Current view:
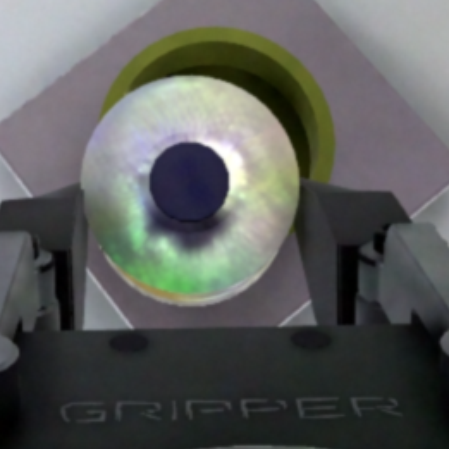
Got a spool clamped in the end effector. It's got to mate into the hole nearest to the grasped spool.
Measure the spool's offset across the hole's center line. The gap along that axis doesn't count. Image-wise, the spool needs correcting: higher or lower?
Higher
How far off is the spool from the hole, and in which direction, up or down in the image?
15.2 mm down
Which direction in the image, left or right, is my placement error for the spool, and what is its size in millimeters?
Left, 5.7 mm
